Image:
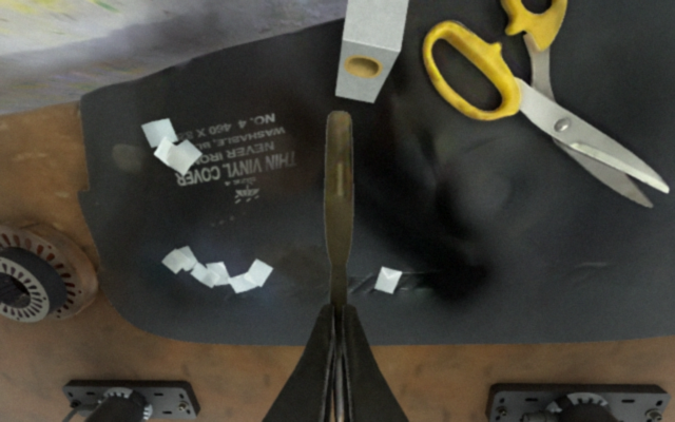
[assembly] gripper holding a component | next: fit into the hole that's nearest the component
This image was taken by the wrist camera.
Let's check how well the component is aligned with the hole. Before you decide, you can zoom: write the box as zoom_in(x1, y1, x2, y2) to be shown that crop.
zoom_in(190, 0, 440, 250)
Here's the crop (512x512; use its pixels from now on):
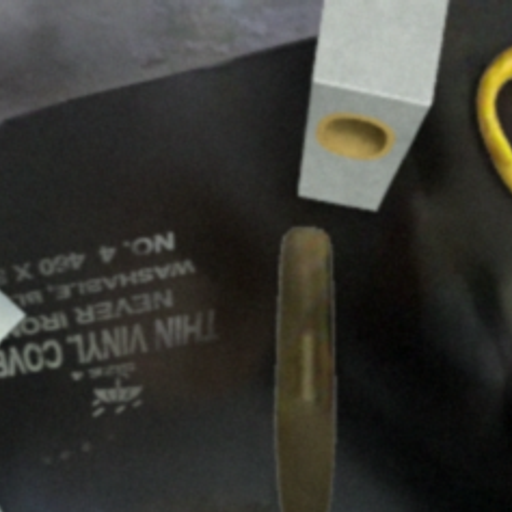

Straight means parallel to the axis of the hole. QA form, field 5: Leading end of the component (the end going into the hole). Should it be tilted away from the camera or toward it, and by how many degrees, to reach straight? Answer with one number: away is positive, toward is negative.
-11°

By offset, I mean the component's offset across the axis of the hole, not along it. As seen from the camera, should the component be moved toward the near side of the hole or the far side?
far

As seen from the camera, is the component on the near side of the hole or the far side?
near

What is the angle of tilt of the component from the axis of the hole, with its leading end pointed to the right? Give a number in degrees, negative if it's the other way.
-8

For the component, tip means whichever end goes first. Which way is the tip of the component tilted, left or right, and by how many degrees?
Left, 8 degrees
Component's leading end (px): x=306, y=235
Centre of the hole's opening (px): x=355, y=138
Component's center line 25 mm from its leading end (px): x=305, y=334
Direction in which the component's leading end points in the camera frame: [0.01, -0.99, 0.15]
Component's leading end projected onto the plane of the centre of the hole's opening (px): x=325, y=107
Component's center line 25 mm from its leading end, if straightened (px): x=290, y=338
